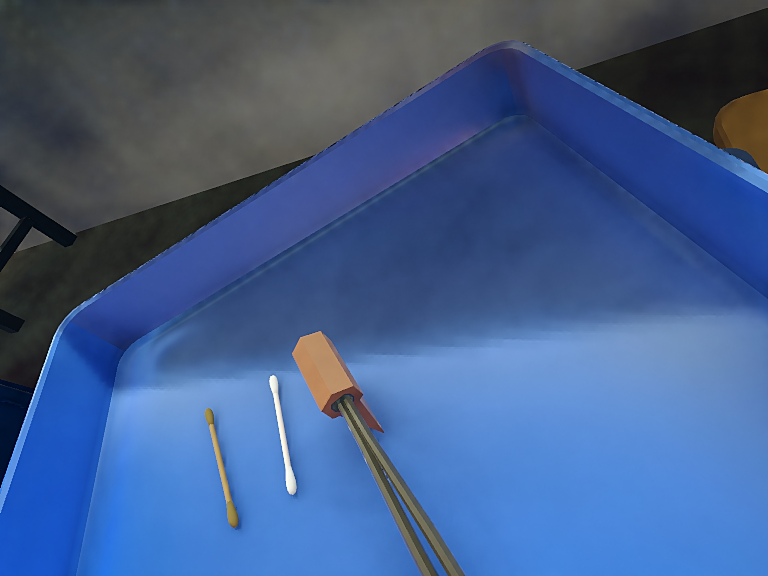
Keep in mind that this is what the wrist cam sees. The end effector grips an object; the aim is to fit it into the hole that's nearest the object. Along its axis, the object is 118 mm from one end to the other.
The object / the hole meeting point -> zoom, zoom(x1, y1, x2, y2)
zoom(310, 360, 420, 470)
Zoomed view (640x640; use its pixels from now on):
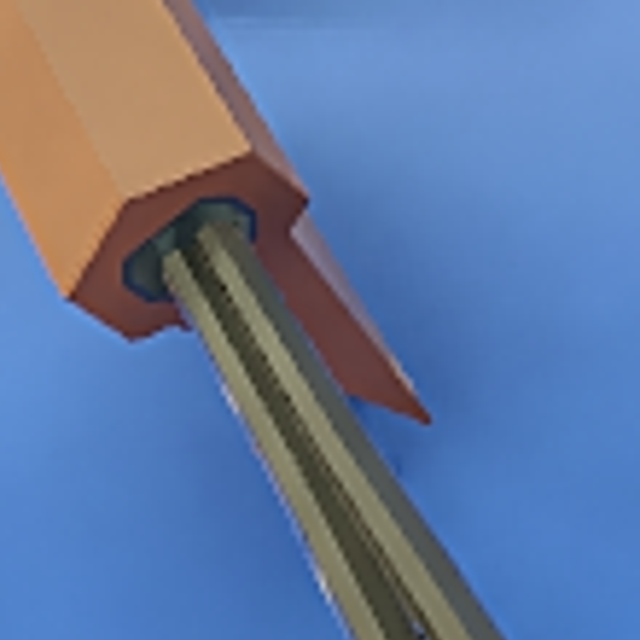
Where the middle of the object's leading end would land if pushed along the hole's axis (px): (196, 242)
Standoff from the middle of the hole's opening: 1.0 mm
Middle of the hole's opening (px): (190, 249)
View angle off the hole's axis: 56 deg
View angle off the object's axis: 59 deg
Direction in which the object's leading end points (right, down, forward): [-0.49, -0.59, 0.64]
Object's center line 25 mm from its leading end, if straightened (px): (367, 547)
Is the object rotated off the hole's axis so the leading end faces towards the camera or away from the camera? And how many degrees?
Towards, 3 deg
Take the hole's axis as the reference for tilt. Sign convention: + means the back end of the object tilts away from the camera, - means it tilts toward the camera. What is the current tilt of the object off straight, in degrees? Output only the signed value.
+3
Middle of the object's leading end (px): (202, 252)
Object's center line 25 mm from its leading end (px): (373, 553)
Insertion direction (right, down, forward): [-0.47, -0.56, 0.68]
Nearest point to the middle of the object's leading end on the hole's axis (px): (196, 259)
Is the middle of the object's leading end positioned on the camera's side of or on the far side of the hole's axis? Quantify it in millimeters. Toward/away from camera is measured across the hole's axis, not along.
Camera's side, 0.4 mm
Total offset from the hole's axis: 0.7 mm
